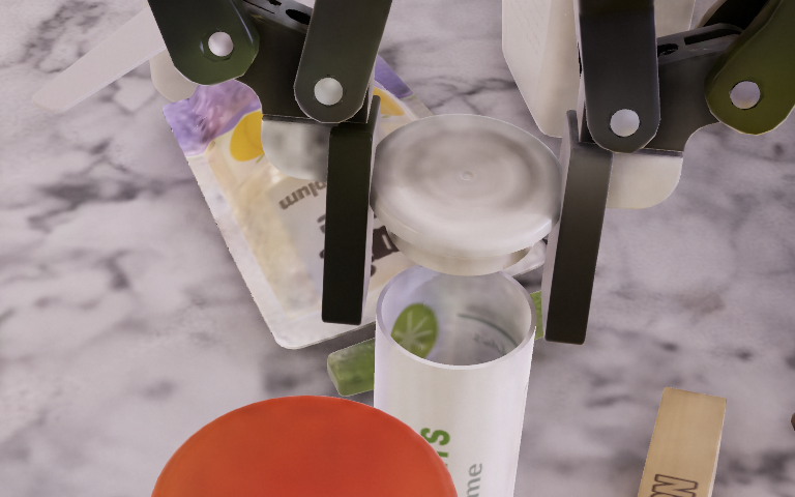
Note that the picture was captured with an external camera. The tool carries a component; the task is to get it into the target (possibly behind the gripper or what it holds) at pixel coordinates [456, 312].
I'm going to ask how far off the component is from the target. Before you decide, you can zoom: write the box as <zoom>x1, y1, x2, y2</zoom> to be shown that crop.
<zoom>360, 120, 640, 400</zoom>
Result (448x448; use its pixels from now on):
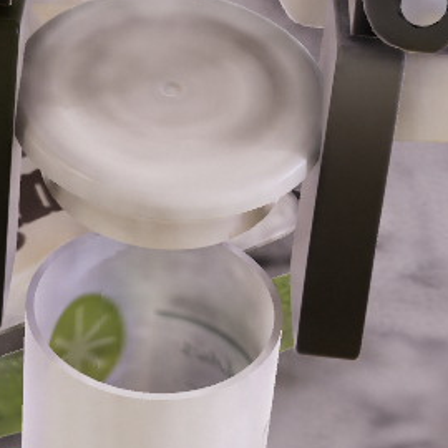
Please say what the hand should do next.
Swing the component's tail end 4 degrees away from the camera, pivoting on its leading end. Shift the component 3.4 mm towards the camera. Then slide it straight in.
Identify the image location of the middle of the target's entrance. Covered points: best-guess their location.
x=153, y=308
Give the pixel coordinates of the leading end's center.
x=162, y=161
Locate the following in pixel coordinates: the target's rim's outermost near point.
x=147, y=394
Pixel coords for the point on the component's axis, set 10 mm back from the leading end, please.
x=169, y=94
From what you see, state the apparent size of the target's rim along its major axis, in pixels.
241
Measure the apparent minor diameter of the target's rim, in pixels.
164
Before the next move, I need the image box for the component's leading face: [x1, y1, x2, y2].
[39, 81, 284, 249]
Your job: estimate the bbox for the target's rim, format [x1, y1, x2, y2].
[34, 229, 274, 392]
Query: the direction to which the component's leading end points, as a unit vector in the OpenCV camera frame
[-0.05, 0.71, 0.70]
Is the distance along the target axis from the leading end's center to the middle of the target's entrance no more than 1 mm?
no
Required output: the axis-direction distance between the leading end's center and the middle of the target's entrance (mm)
19.1
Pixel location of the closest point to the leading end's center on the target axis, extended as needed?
x=163, y=181
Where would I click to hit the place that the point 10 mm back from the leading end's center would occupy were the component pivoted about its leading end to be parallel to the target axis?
x=167, y=90
